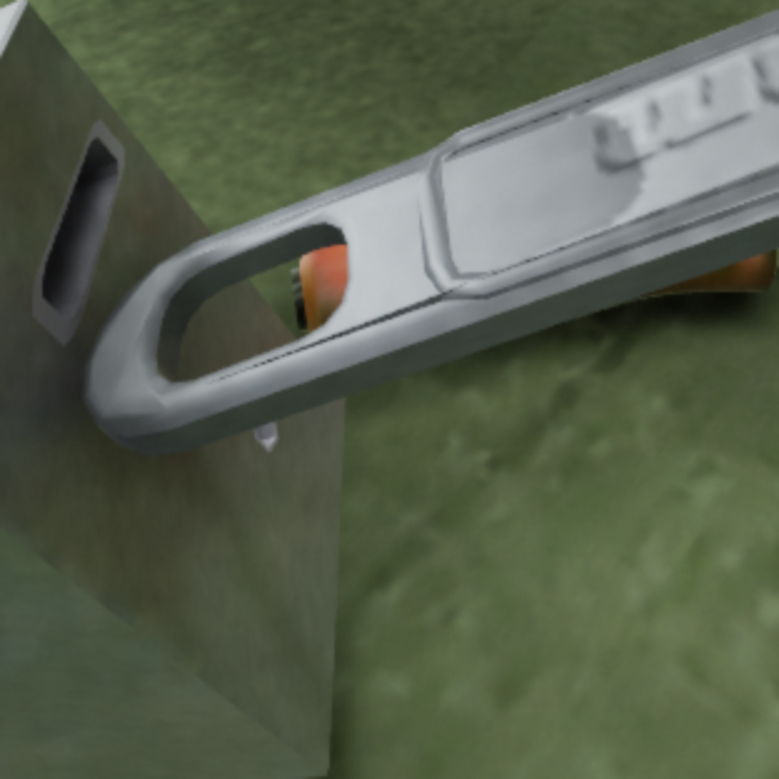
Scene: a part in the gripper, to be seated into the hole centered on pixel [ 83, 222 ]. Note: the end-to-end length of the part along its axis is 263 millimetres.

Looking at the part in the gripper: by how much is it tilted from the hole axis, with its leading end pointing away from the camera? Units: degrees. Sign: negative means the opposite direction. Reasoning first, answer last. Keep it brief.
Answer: If it were straight, the part would be seen about 56° from end-on
It's seen about 54° from end-on
Its tail end leans 56 - 54 = 2° toward the camera, so its leading end points away from the camera
Final answer: 2
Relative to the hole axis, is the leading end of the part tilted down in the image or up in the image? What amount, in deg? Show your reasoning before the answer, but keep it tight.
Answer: Leading end at (95, 373)
50 mm back along its center line: (548, 208)
If it were straight, that would be at (559, 233)
The difference has a component of 27.5 px up in the image
At about 11.33 px/mm, that's 27.5 / 11.33 = 2.4 mm
Its tail end leans asin(2.4 / 50) = 3° that way, so its leading end points down in the image
Final answer: down, 3°
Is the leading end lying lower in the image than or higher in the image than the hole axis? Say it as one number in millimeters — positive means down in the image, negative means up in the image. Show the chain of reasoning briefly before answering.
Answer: Leading end at (95, 373), hole at (83, 222)
Gap along the axis ≈ 0.7 mm
Pushed straight in, it lands at (90, 375)
Its miss has a component of 147.1 px down in the image
Scale that way ≈ 9.33 px/mm
Offset = 147.1 / 9.33 = 15.8 mm
Final answer: 15.8
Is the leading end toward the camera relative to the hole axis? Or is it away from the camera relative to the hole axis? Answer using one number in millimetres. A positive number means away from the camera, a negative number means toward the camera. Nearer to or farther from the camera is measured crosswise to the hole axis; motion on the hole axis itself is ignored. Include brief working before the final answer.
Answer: Leading end at (95, 373), hole at (83, 222)
Gap along the axis ≈ 0.7 mm
Pushed straight in, it lands at (90, 375)
Its miss has a component of 39.9 px toward the camera
Scale that way ≈ 5.4 px/mm
Offset = 39.9 / 5.4 = 7.4 mm
Final answer: -7.4
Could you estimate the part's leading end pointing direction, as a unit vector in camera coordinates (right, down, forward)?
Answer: [-0.88, 0.36, 0.31]
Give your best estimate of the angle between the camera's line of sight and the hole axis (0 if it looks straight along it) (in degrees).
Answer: 57°
